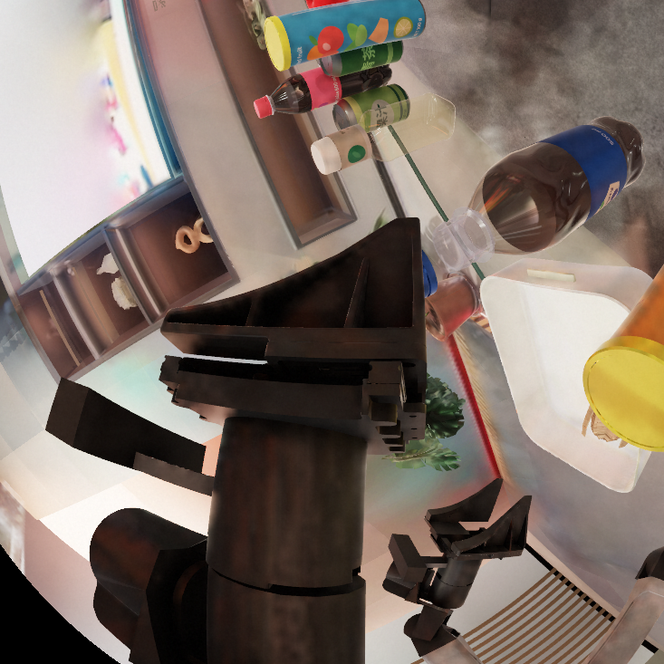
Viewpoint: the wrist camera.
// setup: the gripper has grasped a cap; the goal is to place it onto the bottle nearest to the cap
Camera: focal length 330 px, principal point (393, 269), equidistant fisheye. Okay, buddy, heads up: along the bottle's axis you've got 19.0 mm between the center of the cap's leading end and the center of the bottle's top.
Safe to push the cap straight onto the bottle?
Yes. It's lined up and straight, so guide it straight on.
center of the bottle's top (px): (447, 249)
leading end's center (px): (418, 266)
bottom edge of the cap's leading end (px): (433, 293)
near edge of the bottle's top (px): (457, 243)
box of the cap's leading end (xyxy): [400, 238, 437, 293]
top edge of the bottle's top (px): (434, 228)
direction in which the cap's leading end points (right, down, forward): [0.83, -0.46, 0.31]
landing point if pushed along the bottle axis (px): (447, 249)
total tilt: 0.7°
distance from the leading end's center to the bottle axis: 0 mm
